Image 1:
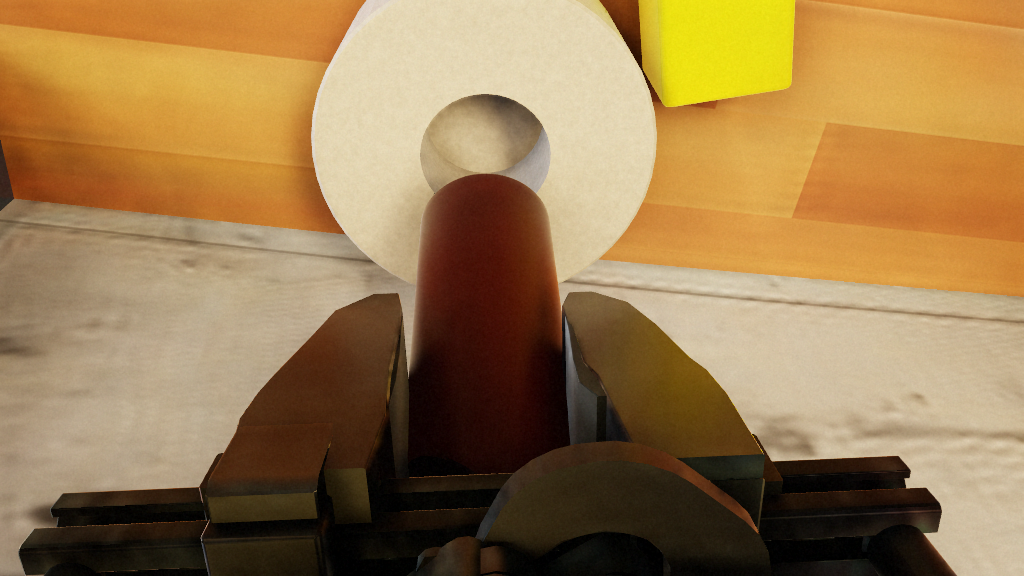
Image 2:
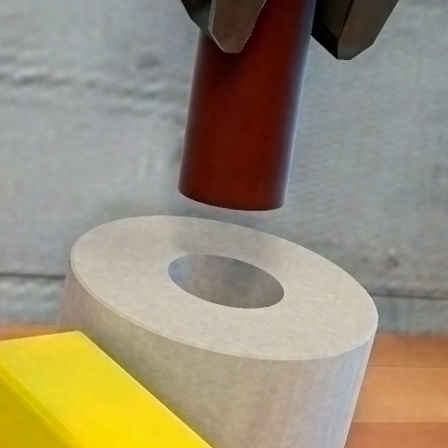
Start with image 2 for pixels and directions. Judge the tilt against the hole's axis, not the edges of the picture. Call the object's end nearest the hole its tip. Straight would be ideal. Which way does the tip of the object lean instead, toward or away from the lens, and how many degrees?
Toward the lens, 7°

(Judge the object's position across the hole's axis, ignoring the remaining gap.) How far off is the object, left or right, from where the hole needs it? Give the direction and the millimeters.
3.6 mm left

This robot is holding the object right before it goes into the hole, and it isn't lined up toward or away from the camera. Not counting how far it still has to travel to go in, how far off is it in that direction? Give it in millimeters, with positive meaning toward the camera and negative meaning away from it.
-6.1 mm

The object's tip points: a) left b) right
b

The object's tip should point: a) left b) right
a
